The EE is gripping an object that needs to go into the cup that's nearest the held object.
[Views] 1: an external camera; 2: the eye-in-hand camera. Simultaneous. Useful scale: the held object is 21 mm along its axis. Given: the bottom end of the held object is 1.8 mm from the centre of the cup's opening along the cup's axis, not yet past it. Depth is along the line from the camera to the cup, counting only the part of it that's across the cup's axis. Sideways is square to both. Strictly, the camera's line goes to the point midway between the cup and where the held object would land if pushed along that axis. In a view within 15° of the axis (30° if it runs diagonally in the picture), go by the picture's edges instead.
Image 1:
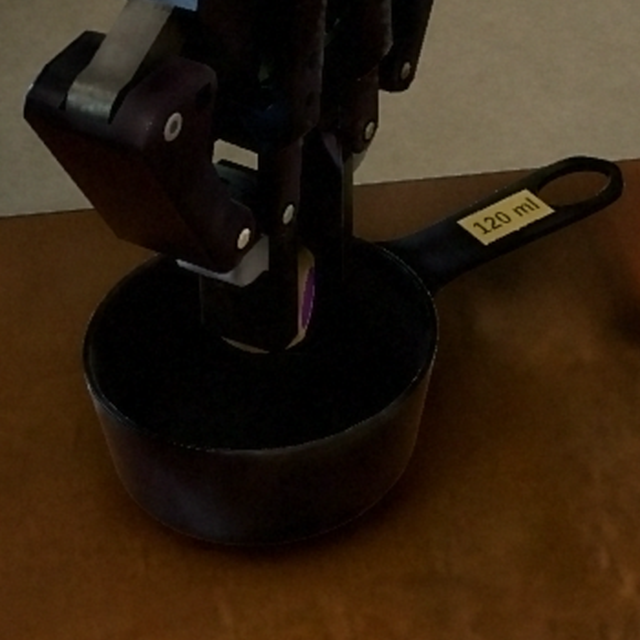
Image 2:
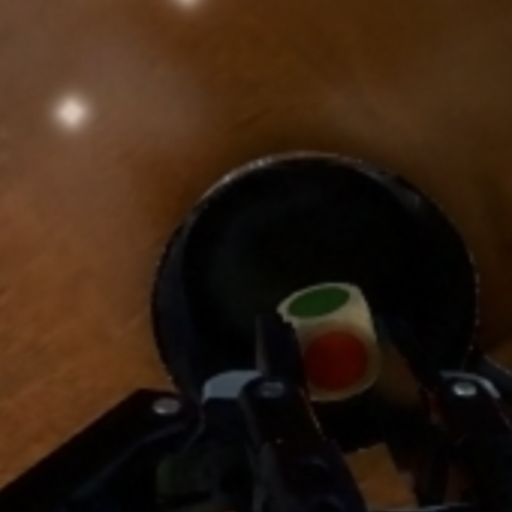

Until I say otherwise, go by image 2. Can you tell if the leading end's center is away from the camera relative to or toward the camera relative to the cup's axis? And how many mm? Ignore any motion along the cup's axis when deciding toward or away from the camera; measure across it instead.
0.4 mm away

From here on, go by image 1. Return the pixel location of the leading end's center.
(264, 325)

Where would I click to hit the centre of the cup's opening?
(262, 331)

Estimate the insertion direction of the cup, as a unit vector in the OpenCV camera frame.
[-0.10, 0.80, 0.59]

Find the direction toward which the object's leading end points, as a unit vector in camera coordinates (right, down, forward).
[-0.12, 0.79, 0.60]

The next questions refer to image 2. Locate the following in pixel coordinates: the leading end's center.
(322, 322)

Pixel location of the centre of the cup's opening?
(320, 318)

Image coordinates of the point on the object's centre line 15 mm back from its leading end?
(330, 349)

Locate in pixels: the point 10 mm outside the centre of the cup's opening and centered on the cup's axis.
(325, 334)

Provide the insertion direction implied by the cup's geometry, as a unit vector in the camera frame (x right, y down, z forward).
[0.00, -0.32, 0.95]

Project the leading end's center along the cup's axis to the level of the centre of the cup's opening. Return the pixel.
(321, 319)

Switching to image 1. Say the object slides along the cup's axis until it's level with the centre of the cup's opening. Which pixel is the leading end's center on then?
(264, 330)
